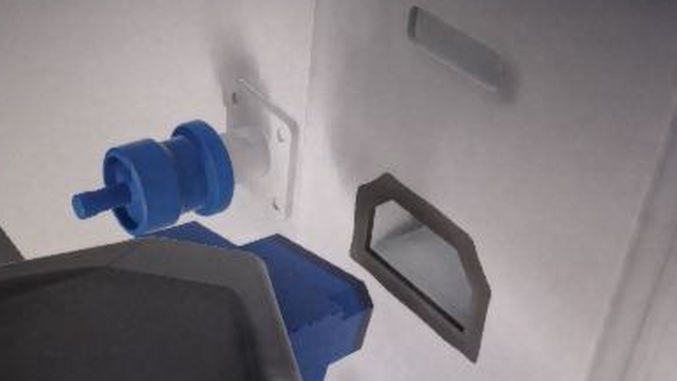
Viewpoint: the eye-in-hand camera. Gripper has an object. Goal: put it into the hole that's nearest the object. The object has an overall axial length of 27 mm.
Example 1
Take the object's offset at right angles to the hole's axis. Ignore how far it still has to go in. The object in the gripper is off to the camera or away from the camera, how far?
Away from the camera, 2.4 mm.
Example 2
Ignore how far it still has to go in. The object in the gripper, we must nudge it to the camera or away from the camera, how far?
To the camera, 2.4 mm.
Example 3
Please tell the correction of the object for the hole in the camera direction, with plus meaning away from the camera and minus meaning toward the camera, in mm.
-2.4 mm
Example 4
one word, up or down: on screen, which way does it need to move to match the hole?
down
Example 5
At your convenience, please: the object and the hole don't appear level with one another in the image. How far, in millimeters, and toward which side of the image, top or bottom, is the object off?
Toward the top, 1.5 mm
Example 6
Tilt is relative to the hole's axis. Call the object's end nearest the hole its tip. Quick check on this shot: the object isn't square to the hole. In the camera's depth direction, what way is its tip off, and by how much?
Away from the camera, 20°
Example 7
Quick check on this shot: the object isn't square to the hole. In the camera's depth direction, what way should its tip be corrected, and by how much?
Toward the camera, 20°
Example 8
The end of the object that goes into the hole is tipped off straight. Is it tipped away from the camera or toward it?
away
